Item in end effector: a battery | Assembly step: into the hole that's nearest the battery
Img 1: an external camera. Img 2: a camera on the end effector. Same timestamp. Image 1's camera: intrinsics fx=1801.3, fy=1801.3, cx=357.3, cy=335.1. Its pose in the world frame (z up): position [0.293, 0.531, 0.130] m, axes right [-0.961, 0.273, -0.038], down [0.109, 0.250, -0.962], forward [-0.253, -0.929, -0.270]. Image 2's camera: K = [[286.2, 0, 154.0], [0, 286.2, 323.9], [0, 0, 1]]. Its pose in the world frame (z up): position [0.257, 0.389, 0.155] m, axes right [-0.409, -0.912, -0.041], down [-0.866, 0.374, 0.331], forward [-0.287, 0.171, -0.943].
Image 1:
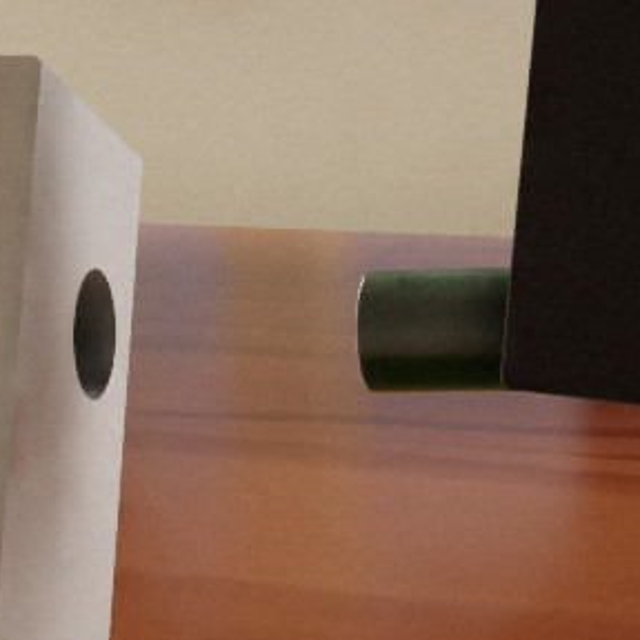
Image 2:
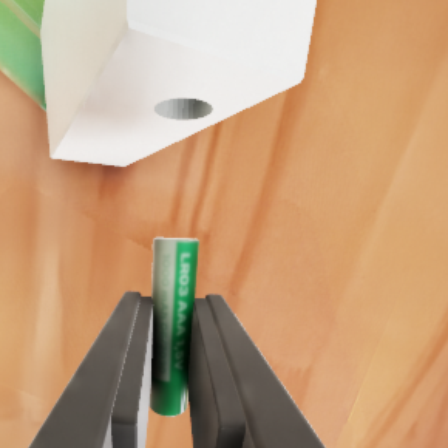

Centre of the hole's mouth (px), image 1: [95, 334]
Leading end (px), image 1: [366, 332]
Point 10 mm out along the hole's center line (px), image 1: [205, 335]
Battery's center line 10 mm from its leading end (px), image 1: [482, 329]
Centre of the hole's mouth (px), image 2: [183, 110]
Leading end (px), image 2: [176, 238]
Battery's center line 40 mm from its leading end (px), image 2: [168, 395]
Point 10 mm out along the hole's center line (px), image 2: [180, 167]
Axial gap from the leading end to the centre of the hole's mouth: 24.2 mm
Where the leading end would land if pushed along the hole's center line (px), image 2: [183, 109]
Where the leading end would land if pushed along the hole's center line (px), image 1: [94, 329]

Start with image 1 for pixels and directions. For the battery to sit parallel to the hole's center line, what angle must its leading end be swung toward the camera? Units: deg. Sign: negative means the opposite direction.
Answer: 0
